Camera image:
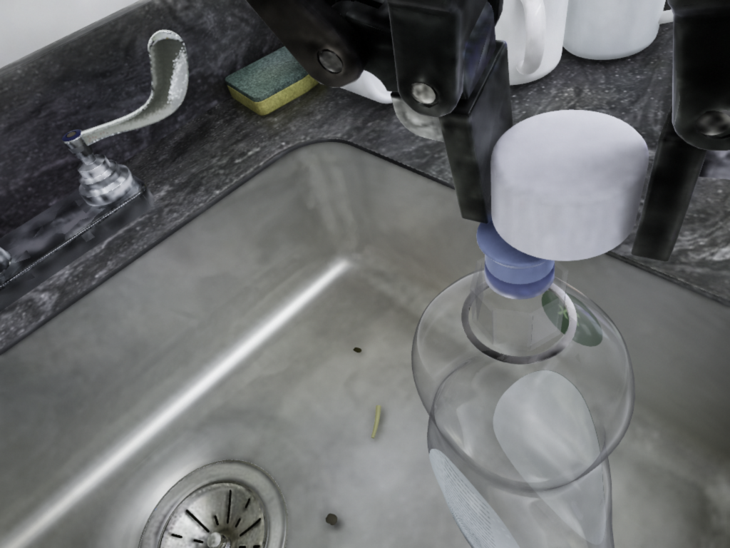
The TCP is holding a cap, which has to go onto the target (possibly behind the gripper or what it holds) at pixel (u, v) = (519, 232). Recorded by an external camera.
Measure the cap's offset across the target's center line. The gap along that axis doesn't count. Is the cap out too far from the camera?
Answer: Yes
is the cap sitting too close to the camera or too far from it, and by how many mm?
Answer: too far from the camera, 4 mm
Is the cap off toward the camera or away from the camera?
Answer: away from the camera
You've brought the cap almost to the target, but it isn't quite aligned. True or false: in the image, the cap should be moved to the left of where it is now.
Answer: True
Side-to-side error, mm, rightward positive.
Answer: 9 mm
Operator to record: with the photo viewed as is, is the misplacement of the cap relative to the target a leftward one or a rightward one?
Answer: Rightward
